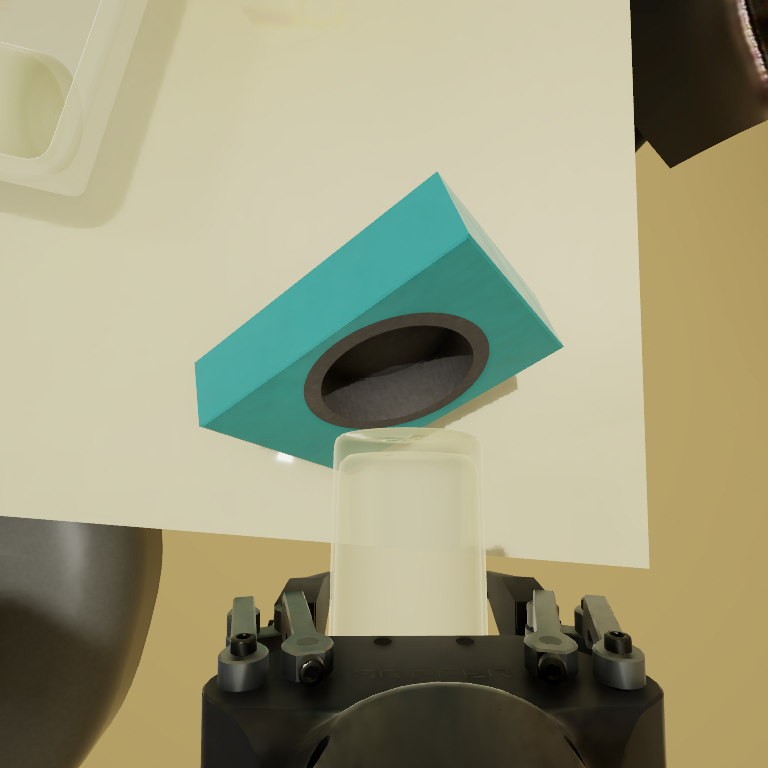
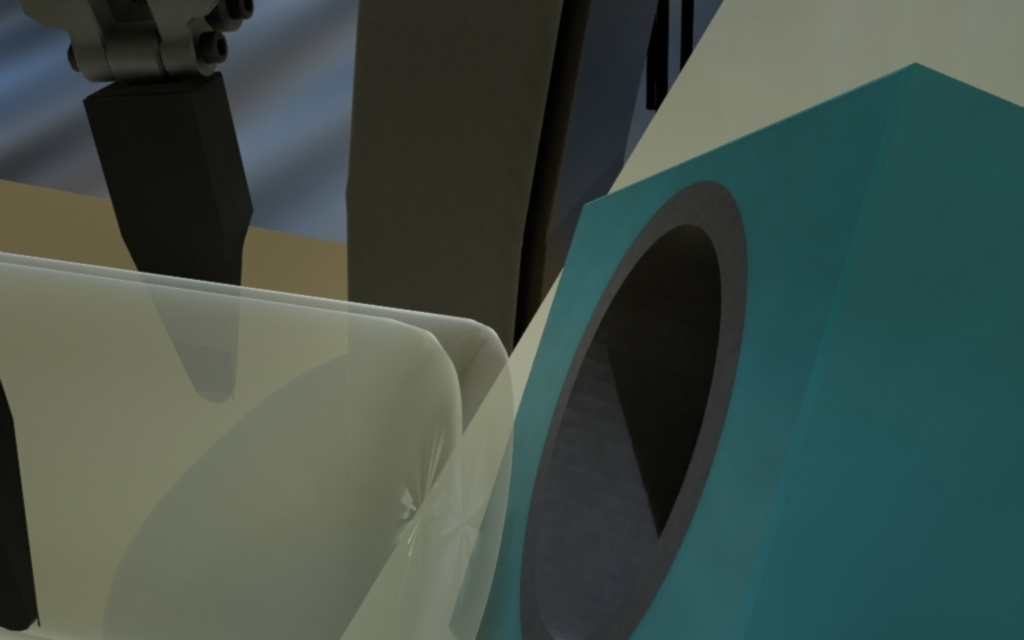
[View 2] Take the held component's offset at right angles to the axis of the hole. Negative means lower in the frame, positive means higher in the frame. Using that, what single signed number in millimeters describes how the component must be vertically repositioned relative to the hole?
+20.2 mm
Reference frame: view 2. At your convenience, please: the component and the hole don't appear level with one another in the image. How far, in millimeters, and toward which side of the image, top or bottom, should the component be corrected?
Toward the top, 20.2 mm
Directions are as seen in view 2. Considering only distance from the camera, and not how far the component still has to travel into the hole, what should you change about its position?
Move it closer to the camera
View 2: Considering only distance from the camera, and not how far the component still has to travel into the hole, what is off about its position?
It is too far from the camera
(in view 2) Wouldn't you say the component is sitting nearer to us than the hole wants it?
No
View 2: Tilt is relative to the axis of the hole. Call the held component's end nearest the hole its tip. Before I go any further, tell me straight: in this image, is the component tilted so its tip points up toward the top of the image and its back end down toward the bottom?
Yes
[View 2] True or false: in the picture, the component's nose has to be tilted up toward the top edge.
False
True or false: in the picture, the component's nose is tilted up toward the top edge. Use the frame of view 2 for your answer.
True
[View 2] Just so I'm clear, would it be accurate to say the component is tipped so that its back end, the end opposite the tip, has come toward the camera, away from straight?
No
